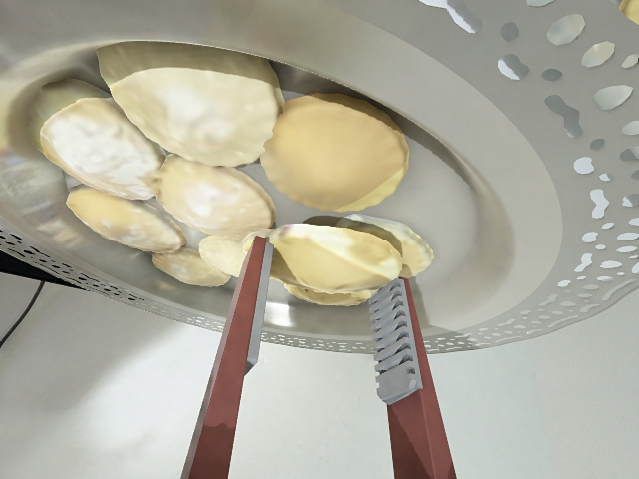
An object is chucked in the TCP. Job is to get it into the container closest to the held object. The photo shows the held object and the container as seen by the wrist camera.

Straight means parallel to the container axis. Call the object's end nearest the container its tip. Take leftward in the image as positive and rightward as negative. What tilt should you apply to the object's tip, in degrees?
-4°
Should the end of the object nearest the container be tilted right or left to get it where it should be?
right
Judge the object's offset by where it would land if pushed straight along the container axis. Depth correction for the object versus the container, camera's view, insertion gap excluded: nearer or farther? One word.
farther
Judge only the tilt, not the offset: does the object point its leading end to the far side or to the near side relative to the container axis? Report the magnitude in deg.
2 degrees to the far side
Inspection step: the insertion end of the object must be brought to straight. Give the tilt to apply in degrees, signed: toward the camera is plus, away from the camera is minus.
2°
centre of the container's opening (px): (260,271)
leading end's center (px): (332,261)
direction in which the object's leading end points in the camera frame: [0.08, -0.84, 0.53]
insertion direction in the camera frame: [0.16, -0.85, 0.51]
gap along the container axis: 4.3 mm
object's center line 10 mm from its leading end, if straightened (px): (328,284)
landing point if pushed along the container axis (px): (333,251)
